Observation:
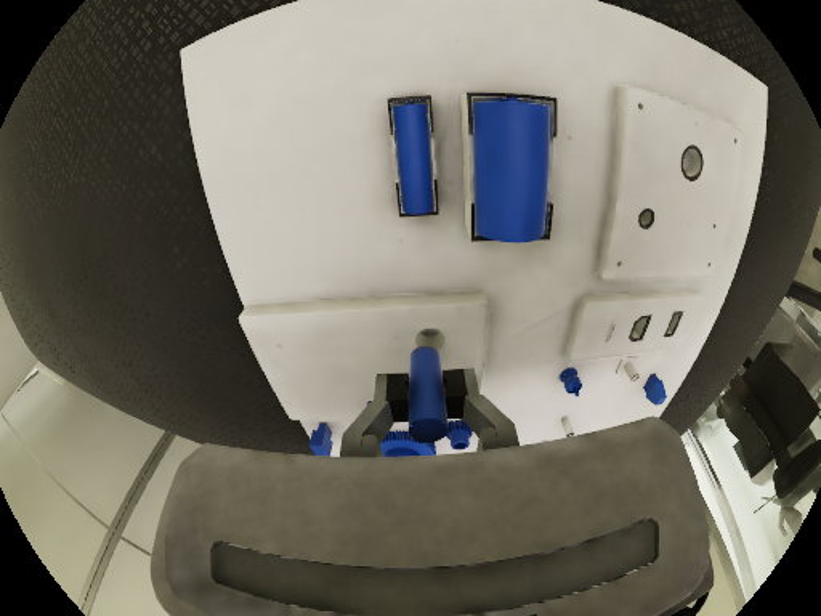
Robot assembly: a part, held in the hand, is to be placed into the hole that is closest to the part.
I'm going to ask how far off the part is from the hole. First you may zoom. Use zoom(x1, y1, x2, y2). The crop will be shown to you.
zoom(340, 290, 520, 470)
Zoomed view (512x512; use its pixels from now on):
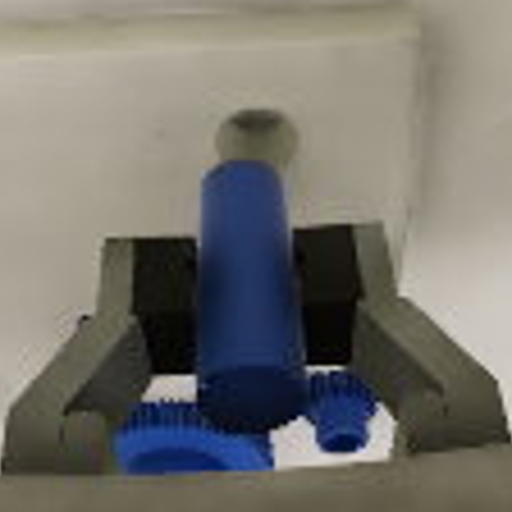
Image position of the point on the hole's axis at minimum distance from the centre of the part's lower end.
(259, 209)
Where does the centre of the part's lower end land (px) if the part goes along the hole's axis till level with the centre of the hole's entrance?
(241, 125)
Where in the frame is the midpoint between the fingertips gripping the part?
(244, 248)
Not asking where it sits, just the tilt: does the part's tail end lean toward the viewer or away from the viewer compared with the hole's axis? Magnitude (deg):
6° toward
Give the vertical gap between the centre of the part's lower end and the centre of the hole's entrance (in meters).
0.019
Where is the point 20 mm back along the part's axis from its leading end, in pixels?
(246, 266)
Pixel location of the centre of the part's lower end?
(242, 192)
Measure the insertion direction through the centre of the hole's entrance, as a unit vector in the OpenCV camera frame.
[0.02, -0.56, 0.83]
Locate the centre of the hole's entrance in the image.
(257, 141)
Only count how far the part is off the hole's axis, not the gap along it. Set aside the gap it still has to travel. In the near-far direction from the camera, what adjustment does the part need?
Move it farther from the camera.
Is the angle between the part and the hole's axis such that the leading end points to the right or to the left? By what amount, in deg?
1° left
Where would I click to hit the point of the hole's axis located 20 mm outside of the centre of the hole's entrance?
(259, 211)
